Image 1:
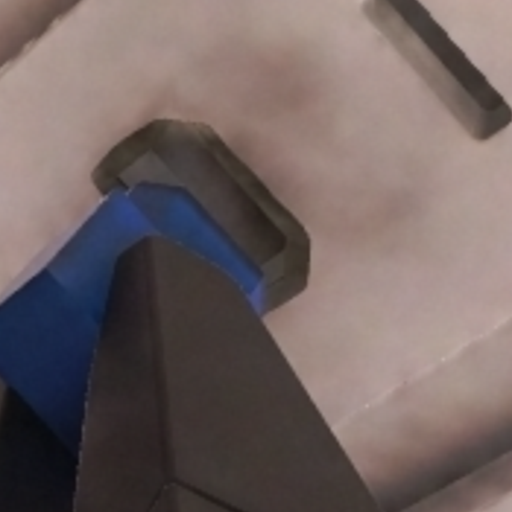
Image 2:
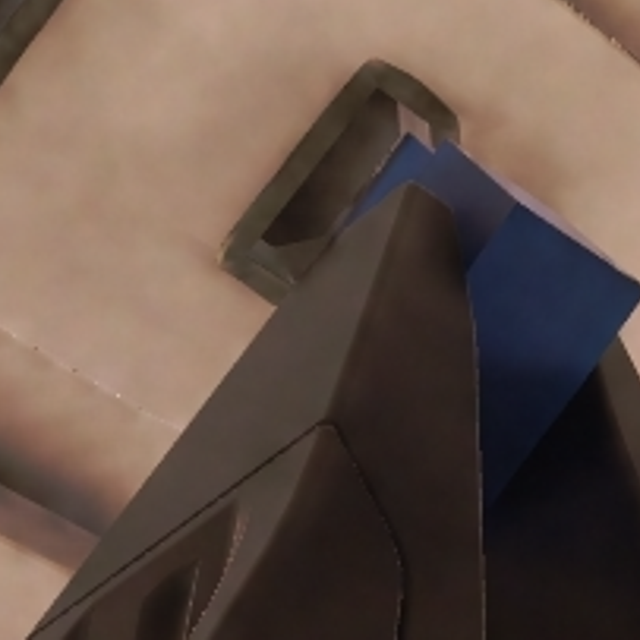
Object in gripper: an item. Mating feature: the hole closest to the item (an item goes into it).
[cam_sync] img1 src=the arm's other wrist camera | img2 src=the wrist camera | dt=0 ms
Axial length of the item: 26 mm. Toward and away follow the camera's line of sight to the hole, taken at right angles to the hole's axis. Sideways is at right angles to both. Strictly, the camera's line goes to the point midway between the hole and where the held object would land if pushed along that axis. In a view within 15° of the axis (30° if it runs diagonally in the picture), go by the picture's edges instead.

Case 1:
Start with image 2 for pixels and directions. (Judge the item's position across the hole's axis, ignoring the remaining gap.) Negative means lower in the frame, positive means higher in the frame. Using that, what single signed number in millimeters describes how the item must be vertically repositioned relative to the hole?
+0.6 mm
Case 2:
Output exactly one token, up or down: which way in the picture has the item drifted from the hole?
down
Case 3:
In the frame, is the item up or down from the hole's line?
It's down from the line in the frame.
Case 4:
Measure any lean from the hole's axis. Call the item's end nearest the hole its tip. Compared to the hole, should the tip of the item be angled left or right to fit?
Left.
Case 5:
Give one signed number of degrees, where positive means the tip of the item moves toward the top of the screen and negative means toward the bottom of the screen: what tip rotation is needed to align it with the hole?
5
